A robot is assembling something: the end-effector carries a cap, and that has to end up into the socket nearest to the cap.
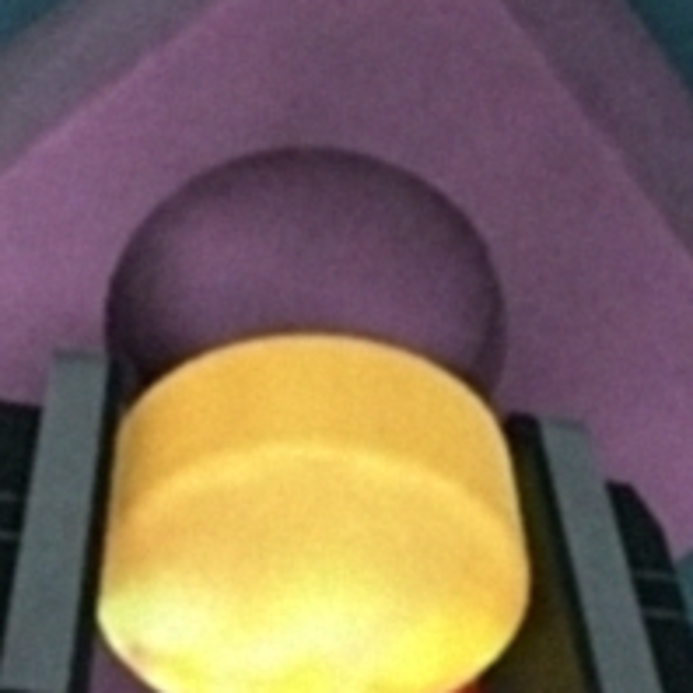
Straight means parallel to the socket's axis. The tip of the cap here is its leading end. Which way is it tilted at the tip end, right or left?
right

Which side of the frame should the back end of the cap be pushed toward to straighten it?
Right

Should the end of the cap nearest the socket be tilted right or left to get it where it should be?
left

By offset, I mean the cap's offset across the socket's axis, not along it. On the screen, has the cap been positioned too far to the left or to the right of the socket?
It has been positioned too far to the left.

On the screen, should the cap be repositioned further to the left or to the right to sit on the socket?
It should be repositioned further to the right.

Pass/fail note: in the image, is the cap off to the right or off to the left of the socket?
Off to the left

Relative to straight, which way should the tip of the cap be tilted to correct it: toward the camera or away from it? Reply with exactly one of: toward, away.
away

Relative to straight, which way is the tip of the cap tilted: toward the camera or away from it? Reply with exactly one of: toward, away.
toward

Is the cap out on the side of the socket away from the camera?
Yes

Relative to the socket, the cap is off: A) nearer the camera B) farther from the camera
B
